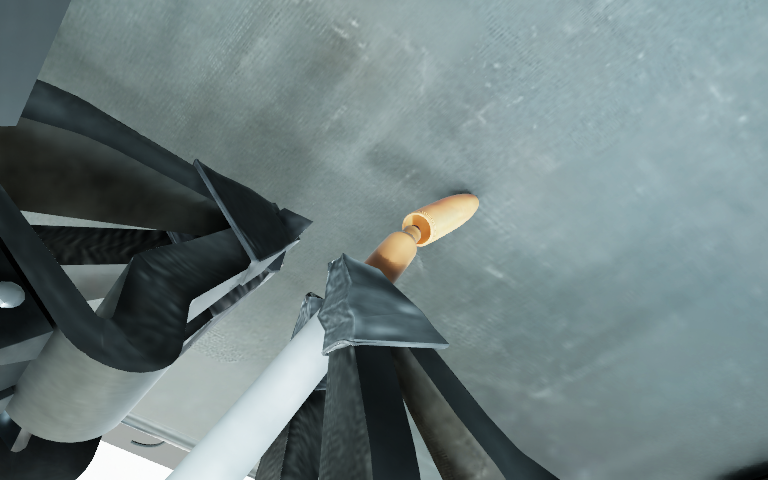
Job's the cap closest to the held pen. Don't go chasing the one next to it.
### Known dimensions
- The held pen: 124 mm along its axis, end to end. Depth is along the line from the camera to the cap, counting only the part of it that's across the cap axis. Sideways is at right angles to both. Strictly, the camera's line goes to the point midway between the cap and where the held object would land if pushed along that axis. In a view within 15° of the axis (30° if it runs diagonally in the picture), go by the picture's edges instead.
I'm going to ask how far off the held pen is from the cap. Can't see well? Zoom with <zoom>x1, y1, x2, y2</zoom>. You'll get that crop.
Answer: <zoom>370, 170, 490, 290</zoom>
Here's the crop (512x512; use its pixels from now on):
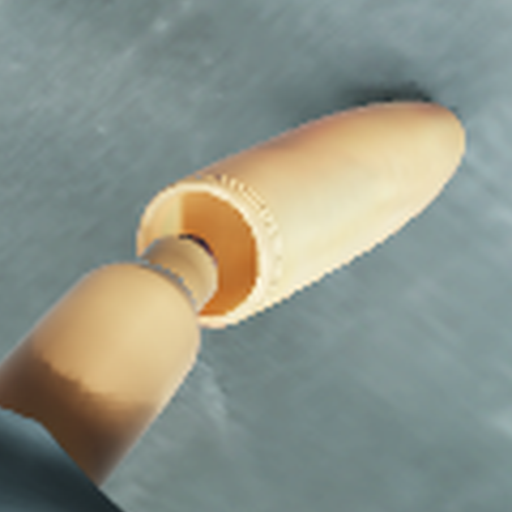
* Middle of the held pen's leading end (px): x=202, y=244
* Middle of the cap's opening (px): x=201, y=254
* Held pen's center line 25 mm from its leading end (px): x=71, y=400
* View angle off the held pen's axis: 36.0°
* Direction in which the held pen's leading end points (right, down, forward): [0.43, -0.47, 0.77]
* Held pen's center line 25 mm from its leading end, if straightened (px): x=36, y=325
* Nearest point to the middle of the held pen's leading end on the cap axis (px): x=155, y=277

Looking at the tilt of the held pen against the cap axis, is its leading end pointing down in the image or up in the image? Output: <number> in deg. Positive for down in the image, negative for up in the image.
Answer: -13.7

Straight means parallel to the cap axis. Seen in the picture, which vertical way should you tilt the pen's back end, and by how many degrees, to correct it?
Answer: Up, 13.7°

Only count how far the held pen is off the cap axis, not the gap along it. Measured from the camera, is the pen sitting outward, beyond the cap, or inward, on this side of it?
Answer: Inward
